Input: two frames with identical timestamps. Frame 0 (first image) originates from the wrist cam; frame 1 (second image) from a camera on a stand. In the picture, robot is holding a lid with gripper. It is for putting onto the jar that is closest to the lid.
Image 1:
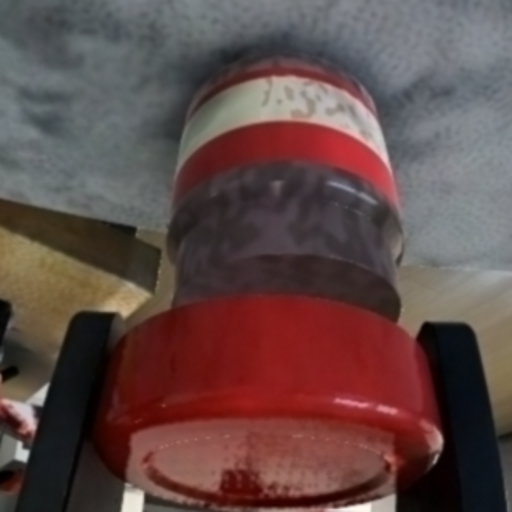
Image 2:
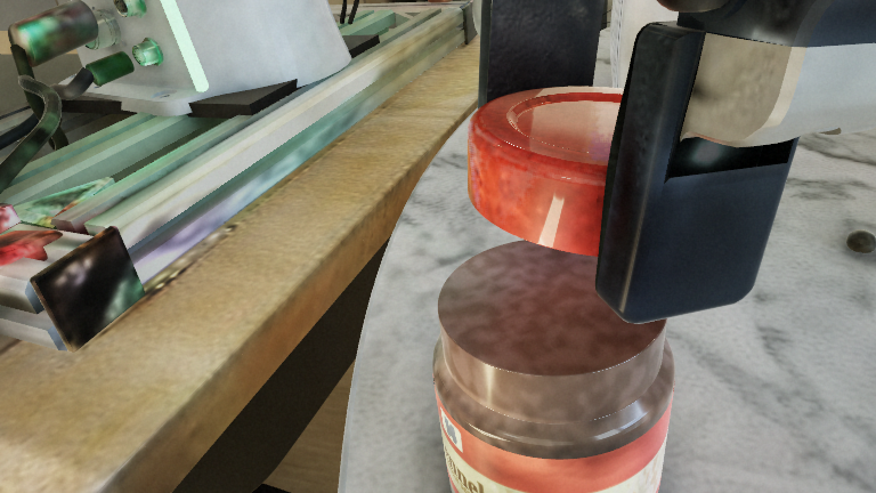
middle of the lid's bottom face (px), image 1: (268, 390)
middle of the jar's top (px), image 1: (286, 321)
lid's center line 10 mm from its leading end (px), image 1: (266, 458)
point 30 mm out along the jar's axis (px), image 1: (284, 498)
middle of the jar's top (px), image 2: (548, 295)
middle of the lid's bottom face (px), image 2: (595, 193)
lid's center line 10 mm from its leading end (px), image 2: (604, 136)
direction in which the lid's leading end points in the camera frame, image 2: [0.00, 0.87, 0.50]
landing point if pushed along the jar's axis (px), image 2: (593, 272)
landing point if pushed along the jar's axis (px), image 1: (270, 288)
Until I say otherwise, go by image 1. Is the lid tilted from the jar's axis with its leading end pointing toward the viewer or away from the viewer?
away
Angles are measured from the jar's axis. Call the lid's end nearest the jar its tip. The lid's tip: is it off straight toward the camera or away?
Away, by 7°.
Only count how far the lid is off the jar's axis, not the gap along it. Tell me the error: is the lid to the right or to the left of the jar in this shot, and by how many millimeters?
To the left, 2.6 millimeters
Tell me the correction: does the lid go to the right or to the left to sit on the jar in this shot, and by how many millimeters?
To the right, 2.6 millimeters
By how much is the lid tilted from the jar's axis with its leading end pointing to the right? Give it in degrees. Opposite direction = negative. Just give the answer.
0
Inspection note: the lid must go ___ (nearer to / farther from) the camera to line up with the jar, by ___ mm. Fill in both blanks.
Farther from, 10.6 mm
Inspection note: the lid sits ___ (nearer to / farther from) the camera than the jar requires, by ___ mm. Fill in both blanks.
Nearer to, 10.6 mm
